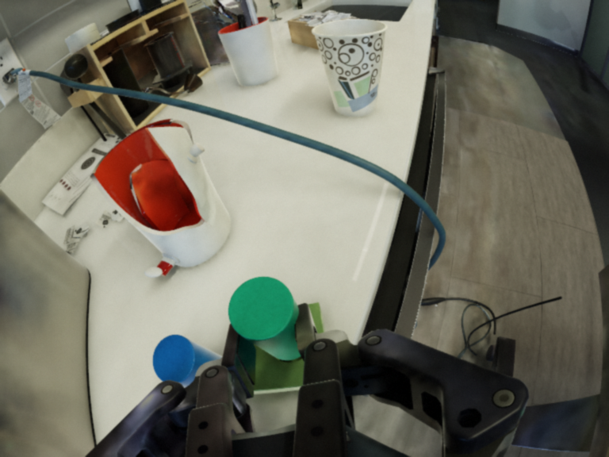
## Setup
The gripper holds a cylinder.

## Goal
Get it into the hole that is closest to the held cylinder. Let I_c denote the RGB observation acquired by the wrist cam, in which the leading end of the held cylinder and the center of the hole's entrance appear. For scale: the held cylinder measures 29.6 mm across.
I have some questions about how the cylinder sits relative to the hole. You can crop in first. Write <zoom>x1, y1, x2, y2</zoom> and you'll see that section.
<zoom>230, 290, 340, 400</zoom>
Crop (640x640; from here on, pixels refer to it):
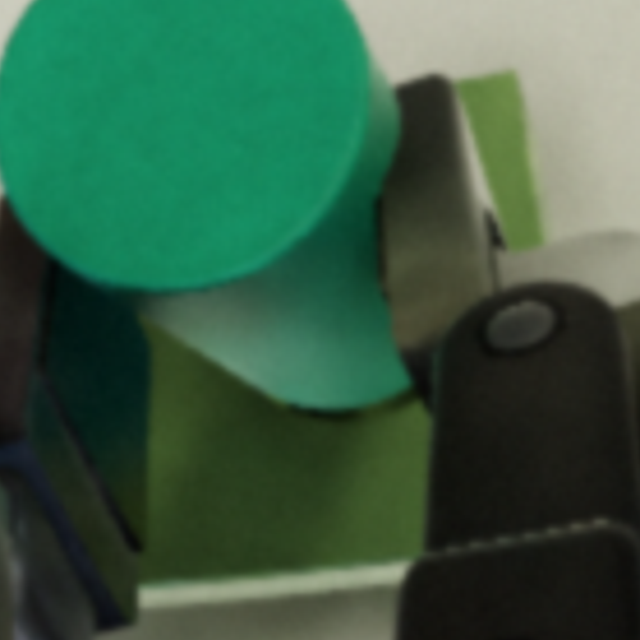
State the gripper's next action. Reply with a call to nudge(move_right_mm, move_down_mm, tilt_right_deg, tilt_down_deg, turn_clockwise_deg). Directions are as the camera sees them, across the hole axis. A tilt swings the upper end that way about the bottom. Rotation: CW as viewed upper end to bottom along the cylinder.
nudge(0.1, -0.3, -1, -2, 0)
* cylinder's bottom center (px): [336, 275]
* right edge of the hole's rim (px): [486, 281]
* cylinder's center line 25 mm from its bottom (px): [282, 218]
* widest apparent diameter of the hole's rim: 274 px
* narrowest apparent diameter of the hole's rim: 258 px
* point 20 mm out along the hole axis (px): [306, 238]
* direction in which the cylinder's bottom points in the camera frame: [0.15, 0.56, 0.82]
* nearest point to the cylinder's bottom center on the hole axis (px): [337, 272]
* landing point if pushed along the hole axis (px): [348, 288]
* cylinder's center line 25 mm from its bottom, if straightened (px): [278, 209]
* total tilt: 2.1°
